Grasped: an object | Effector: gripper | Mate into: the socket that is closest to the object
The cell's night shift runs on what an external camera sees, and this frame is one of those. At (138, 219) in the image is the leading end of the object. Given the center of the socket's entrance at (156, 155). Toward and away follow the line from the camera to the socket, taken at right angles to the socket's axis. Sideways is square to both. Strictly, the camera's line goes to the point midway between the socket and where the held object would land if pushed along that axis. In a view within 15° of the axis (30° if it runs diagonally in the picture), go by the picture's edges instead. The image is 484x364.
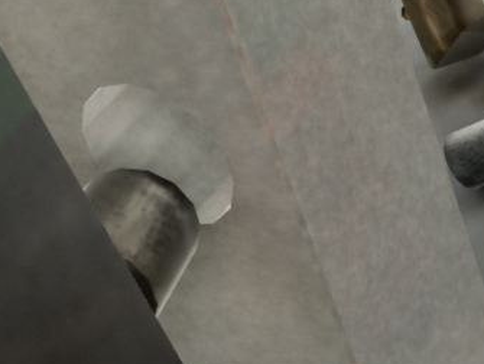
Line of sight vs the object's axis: 40°
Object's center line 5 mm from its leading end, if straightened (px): (109, 250)
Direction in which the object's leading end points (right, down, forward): [0.31, -0.50, 0.81]
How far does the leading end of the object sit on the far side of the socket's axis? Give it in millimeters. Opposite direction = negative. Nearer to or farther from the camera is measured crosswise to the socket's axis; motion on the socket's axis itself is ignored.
3.2
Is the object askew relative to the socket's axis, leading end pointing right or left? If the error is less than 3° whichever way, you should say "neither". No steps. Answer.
Left
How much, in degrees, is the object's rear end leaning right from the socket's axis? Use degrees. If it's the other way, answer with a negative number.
8
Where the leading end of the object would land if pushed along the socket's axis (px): (166, 189)
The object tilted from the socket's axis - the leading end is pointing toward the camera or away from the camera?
Away
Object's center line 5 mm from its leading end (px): (121, 247)
